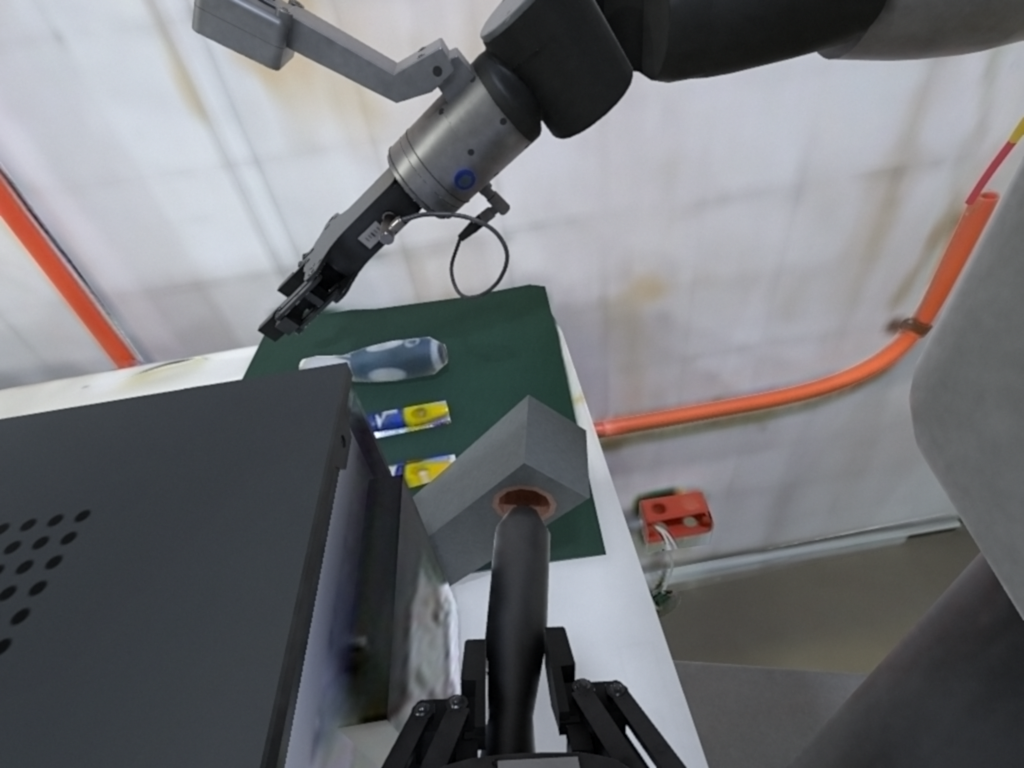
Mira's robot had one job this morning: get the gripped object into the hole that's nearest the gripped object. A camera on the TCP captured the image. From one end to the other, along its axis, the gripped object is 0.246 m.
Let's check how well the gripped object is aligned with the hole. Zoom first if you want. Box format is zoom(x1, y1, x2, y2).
zoom(410, 410, 700, 700)
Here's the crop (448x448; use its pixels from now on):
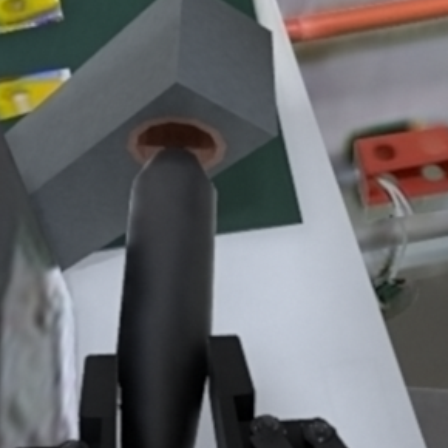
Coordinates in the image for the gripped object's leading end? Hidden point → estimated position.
(175, 161)
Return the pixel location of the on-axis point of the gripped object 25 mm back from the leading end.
(170, 242)
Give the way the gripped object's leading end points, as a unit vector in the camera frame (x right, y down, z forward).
[0.07, -0.66, 0.75]
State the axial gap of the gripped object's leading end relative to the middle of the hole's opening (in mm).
8.8
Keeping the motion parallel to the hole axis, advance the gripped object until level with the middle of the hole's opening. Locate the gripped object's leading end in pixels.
(177, 136)
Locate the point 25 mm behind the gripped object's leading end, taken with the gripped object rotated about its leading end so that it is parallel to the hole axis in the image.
(170, 242)
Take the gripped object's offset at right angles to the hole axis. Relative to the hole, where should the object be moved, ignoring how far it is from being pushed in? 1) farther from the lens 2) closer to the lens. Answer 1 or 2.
1
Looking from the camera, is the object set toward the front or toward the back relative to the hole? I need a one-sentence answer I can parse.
It is set toward the front.
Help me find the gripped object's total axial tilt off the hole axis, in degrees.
0.3
